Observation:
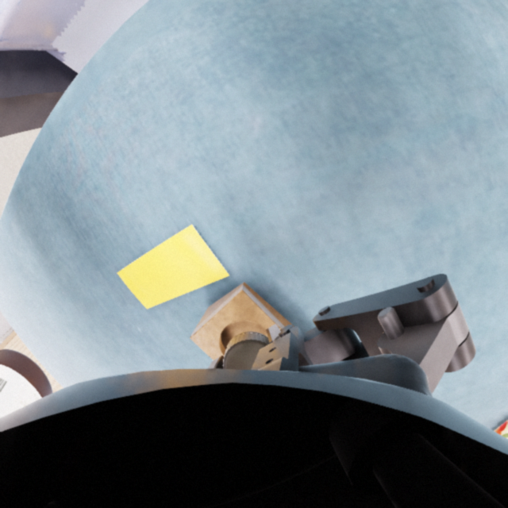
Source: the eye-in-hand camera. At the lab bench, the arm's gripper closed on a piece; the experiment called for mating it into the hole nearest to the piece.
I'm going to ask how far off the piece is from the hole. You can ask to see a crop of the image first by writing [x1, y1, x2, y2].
[200, 290, 310, 400]
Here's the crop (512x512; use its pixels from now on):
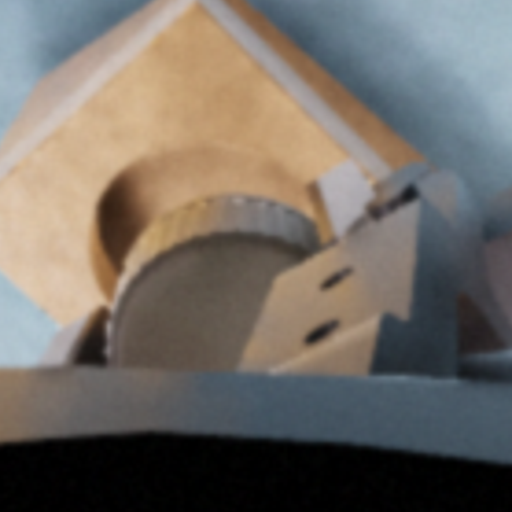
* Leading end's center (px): (239, 309)
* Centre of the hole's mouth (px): (210, 253)
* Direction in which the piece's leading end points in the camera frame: [-0.02, 0.09, 1.00]
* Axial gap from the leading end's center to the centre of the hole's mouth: 27.3 mm
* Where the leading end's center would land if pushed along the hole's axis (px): (237, 227)
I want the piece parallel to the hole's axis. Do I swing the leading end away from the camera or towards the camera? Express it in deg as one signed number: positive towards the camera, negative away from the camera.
9
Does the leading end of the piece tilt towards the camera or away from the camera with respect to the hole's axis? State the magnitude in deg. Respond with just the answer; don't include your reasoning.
Away, 9°
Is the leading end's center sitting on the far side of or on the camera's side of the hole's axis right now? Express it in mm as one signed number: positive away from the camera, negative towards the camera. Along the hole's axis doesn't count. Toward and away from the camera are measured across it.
-4.2
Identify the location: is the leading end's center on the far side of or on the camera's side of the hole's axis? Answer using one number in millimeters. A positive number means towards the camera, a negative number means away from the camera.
4.2
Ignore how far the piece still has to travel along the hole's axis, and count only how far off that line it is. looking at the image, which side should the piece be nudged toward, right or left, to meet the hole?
left
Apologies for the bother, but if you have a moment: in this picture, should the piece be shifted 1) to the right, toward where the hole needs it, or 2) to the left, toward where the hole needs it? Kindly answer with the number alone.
2
